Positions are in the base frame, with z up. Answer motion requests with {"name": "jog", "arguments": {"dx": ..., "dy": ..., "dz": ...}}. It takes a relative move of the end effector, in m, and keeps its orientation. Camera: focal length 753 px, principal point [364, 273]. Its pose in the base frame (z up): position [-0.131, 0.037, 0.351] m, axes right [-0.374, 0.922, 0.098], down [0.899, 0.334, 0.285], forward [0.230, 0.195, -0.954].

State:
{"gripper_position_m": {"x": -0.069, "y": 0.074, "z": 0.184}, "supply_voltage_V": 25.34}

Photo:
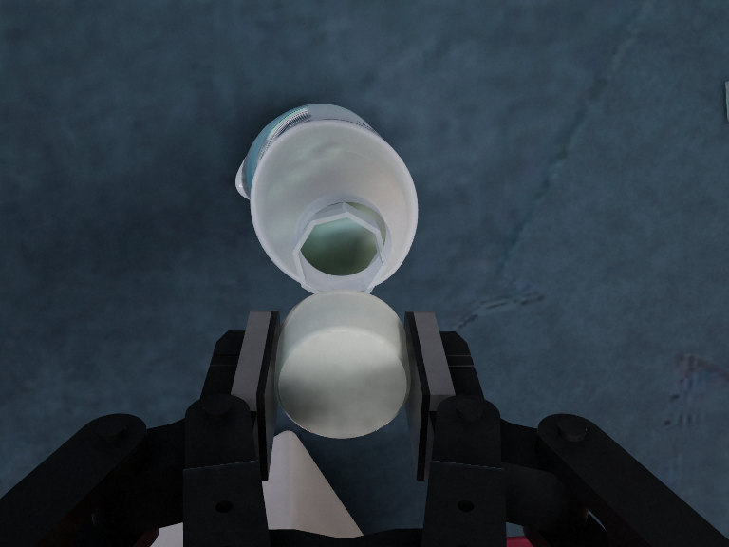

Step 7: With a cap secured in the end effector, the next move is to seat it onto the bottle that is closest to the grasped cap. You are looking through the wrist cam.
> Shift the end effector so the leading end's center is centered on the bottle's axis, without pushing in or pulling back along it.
{"name": "jog", "arguments": {"dx": -0.014, "dy": -0.004, "dz": 0.000}}

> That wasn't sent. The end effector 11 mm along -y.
{"name": "jog", "arguments": {"dx": 0.000, "dy": -0.011, "dz": 0.000}}
